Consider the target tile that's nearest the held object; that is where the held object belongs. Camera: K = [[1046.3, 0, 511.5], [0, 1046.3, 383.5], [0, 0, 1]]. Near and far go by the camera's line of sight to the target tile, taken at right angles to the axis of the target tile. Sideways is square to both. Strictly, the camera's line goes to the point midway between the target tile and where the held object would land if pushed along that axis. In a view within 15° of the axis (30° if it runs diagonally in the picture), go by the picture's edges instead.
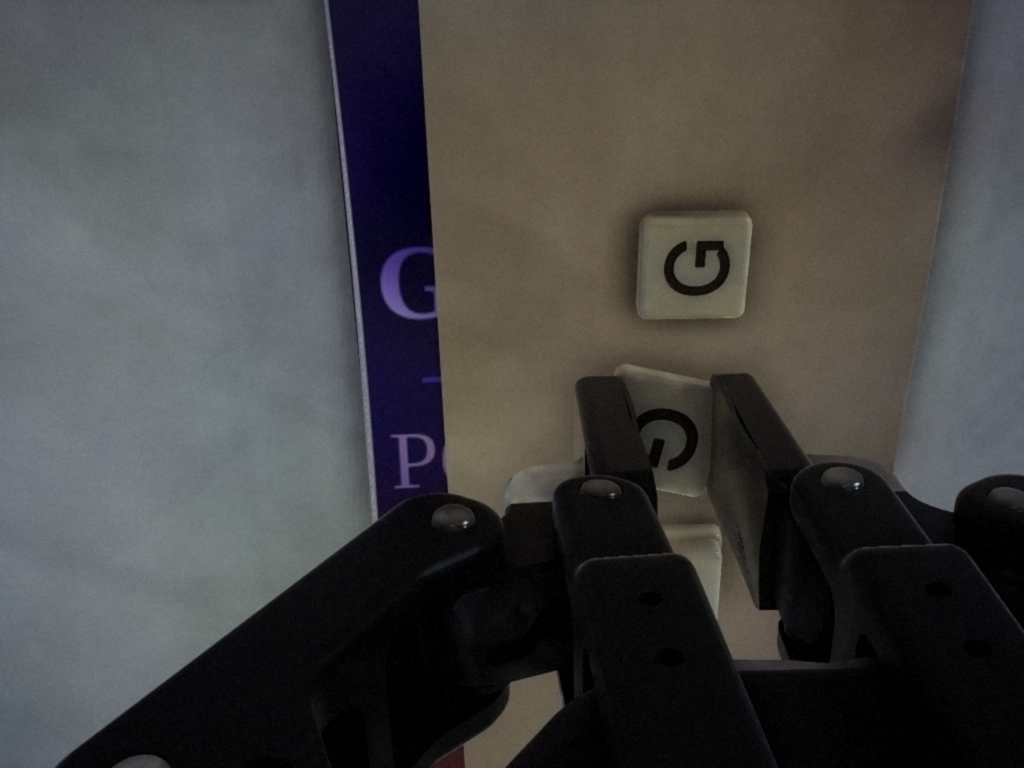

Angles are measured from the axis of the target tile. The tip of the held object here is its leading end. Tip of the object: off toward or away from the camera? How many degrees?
Away, 8.9°
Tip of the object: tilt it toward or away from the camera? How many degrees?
Toward, 8.9°
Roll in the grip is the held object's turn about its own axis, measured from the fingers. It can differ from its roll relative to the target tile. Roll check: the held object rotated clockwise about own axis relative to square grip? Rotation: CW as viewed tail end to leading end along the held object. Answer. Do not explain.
Yes
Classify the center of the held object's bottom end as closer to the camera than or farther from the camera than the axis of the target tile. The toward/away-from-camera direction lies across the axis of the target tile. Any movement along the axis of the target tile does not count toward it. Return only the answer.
Farther
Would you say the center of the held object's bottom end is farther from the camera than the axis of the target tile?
Yes
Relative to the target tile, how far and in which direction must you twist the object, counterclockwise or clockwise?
Twist it 13.6° counterclockwise.
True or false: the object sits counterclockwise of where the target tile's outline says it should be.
False.
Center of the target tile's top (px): (695, 270)
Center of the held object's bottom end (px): (657, 426)
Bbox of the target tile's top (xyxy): [637, 216, 755, 321]
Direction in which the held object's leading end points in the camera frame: [-0.03, -0.30, 0.95]
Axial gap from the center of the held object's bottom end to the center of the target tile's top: 18.9 mm
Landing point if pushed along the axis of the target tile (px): (643, 375)
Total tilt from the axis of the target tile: 10.0°
